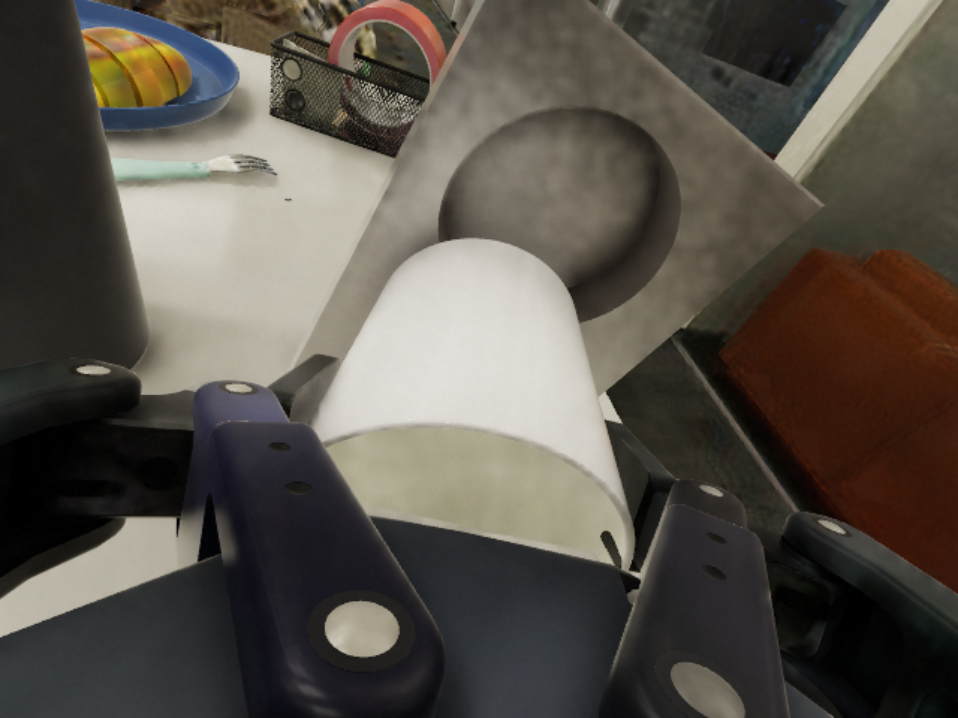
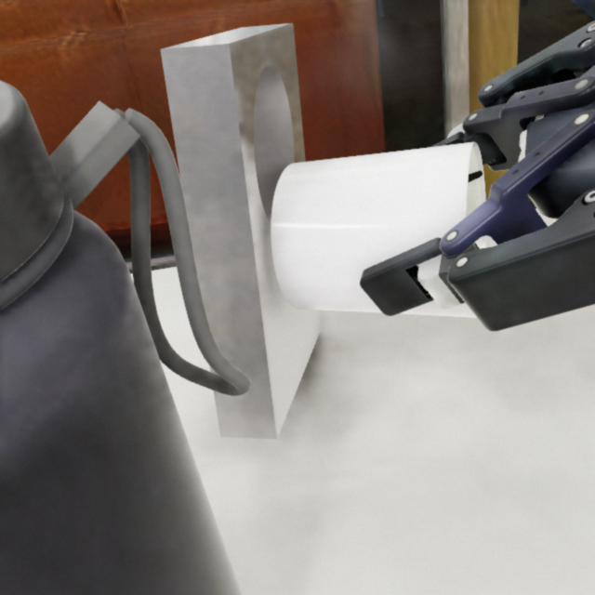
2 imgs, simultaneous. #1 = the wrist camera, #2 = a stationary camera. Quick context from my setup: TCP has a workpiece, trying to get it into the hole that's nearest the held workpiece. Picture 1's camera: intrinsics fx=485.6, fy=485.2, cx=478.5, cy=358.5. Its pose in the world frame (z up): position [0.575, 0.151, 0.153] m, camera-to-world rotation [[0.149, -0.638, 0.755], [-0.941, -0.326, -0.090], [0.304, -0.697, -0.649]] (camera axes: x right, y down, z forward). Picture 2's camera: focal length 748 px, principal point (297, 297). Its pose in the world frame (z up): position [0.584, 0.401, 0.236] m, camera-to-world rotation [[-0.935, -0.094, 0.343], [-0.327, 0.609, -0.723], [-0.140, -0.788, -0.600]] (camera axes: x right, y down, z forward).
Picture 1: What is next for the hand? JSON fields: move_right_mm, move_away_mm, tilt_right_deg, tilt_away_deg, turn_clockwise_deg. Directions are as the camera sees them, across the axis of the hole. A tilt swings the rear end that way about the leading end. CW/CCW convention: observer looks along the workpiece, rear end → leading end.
{"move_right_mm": 28.0, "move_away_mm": -27.9, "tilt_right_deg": 3, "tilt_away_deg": 6, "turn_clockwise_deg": 0}
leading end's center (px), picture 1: (476, 330)
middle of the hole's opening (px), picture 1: (557, 235)
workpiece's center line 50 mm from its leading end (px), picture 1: (462, 442)
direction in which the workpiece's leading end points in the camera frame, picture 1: [0.07, -0.60, 0.79]
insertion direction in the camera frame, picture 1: [0.00, -0.68, 0.73]
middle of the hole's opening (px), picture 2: (276, 148)
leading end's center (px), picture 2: (297, 236)
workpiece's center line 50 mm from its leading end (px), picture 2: (406, 232)
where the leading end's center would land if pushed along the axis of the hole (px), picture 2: (283, 236)
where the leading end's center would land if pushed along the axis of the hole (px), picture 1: (476, 318)
